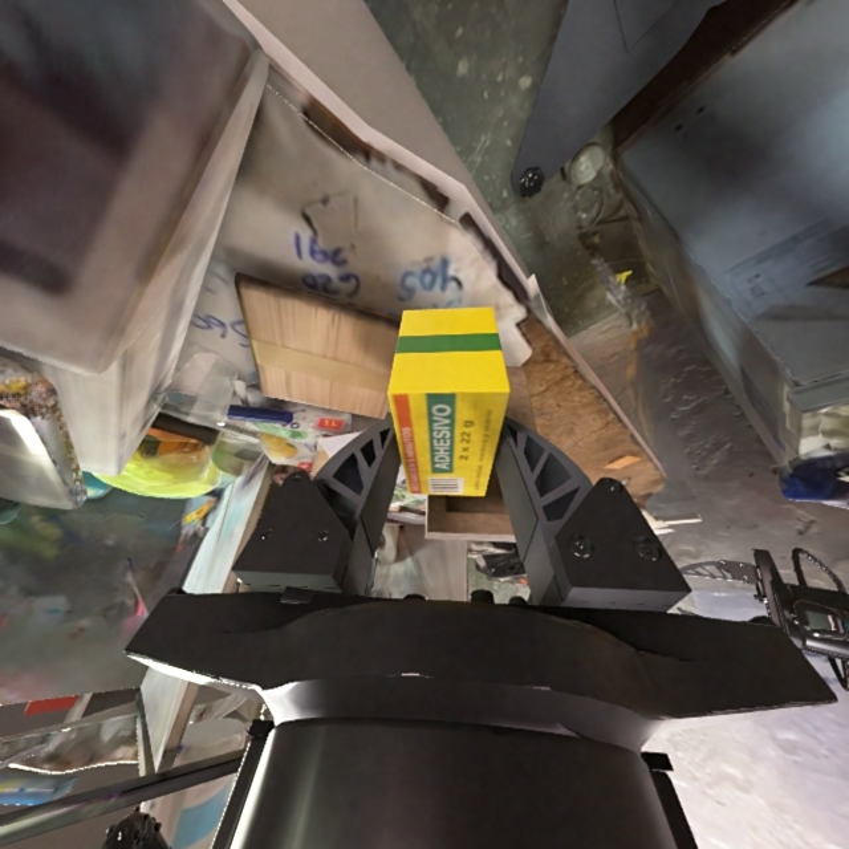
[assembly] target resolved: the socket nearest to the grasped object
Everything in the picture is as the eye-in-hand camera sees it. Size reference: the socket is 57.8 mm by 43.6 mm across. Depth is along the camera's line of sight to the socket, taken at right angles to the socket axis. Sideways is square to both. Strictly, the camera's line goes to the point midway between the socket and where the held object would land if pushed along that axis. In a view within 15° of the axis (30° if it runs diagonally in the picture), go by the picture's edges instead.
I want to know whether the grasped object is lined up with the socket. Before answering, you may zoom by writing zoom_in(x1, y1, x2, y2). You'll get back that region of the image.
zoom_in(280, 270, 600, 590)
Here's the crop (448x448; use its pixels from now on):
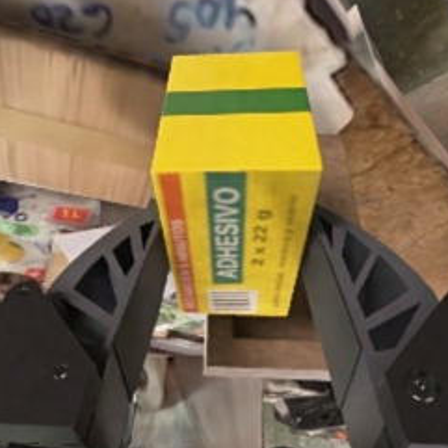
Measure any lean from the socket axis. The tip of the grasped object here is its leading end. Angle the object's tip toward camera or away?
away
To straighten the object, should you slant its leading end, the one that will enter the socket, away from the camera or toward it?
away
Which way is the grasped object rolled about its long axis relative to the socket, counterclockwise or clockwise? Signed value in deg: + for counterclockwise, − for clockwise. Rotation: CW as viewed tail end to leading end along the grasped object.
-1.1
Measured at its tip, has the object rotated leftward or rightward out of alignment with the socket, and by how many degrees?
Rightward, 9.2°
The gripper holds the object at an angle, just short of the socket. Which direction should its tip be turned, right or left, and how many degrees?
Left, 9.2 degrees
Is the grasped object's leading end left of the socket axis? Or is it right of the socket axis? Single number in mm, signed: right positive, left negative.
-21.7
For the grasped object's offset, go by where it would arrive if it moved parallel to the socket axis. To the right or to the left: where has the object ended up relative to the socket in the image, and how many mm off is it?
To the left, 21.7 mm
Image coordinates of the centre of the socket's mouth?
[277, 277]
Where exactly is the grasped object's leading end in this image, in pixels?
[233, 256]
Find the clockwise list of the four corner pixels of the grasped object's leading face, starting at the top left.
[190, 207], [277, 207], [287, 316], [181, 315]
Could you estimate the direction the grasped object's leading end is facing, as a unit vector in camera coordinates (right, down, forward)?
[0.07, 0.64, 0.76]
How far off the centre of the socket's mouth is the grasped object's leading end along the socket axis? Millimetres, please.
16.7 mm
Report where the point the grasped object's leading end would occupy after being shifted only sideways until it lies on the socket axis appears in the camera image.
[285, 262]
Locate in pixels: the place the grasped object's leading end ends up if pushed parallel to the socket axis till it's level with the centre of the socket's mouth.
[229, 271]
